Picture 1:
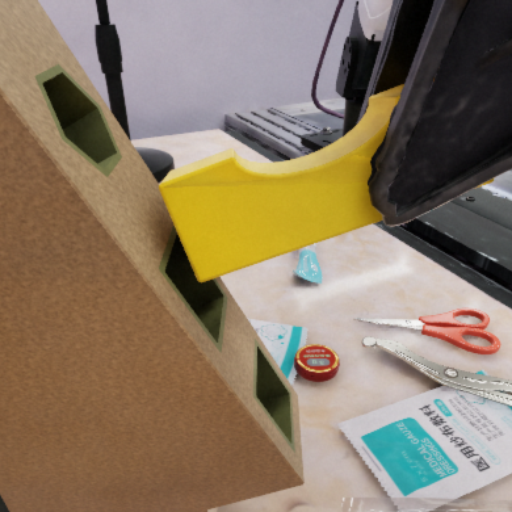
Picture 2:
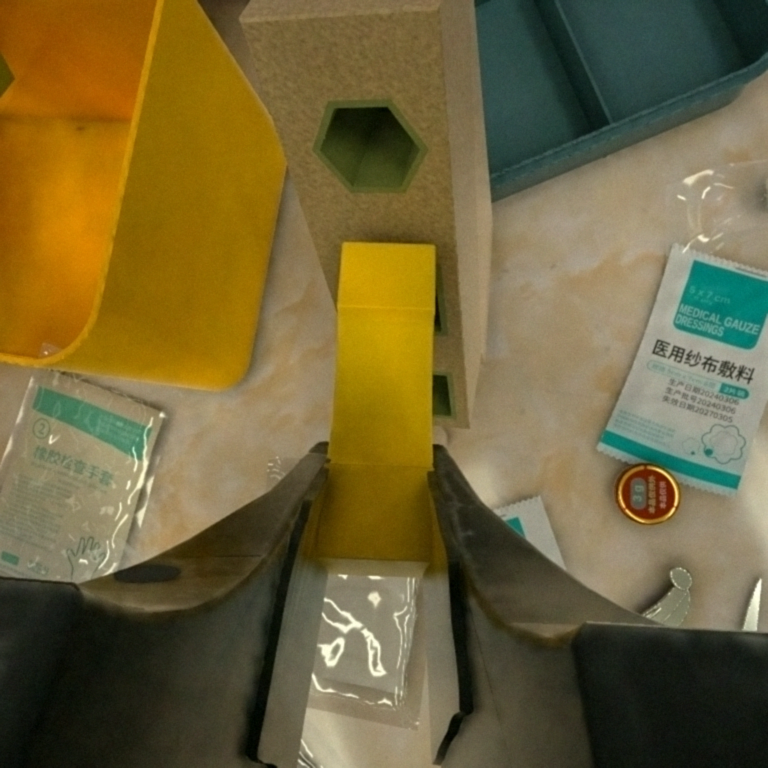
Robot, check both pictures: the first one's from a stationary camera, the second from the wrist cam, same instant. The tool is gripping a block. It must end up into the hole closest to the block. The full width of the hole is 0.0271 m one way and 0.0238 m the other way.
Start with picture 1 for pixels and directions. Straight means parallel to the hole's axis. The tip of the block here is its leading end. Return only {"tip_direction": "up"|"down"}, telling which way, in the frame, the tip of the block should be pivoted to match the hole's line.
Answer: {"tip_direction": "down"}
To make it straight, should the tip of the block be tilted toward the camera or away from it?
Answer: The tip should be tilted 11° away from the camera.
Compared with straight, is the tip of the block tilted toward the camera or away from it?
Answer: The tip is tilted 11° toward the camera.
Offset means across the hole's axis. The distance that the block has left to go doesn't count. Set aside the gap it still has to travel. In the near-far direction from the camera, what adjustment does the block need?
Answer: Move it farther from the camera.
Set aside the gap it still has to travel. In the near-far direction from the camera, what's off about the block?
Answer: It's too near the camera.
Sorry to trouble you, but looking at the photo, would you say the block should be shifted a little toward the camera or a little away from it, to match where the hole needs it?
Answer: away
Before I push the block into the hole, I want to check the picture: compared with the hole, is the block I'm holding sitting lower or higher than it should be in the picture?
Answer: higher
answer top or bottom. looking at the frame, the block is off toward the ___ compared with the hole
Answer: top
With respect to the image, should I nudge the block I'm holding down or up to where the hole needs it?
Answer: down
